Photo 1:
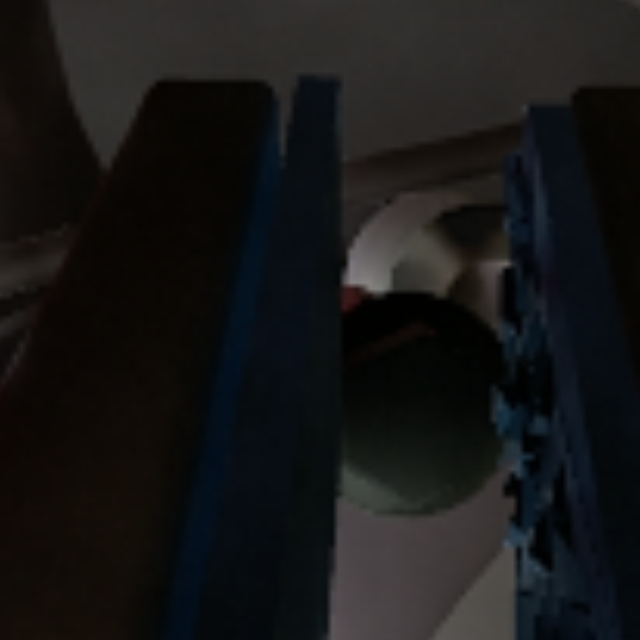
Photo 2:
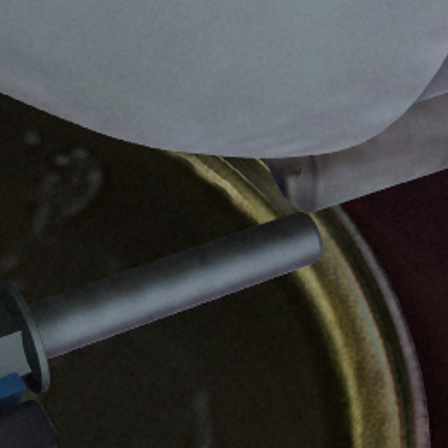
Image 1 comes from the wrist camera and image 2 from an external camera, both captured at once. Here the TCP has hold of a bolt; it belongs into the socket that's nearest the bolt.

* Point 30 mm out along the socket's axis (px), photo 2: [37, 232]
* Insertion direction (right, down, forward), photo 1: [-0.17, -0.13, 0.98]
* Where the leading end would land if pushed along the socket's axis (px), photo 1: [343, 323]
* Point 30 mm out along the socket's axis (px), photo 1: [583, 350]
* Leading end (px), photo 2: [311, 235]
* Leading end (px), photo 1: [346, 325]
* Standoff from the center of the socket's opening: 2 mm
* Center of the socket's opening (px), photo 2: [285, 150]
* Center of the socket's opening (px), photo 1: [491, 307]
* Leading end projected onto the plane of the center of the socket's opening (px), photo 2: [326, 230]
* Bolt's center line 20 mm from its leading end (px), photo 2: [148, 293]
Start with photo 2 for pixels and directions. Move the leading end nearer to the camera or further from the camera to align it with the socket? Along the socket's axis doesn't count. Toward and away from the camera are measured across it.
Further
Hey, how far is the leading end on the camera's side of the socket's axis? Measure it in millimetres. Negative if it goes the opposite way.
4
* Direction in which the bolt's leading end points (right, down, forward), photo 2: [0.88, -0.31, 0.36]
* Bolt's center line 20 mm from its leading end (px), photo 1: [377, 366]
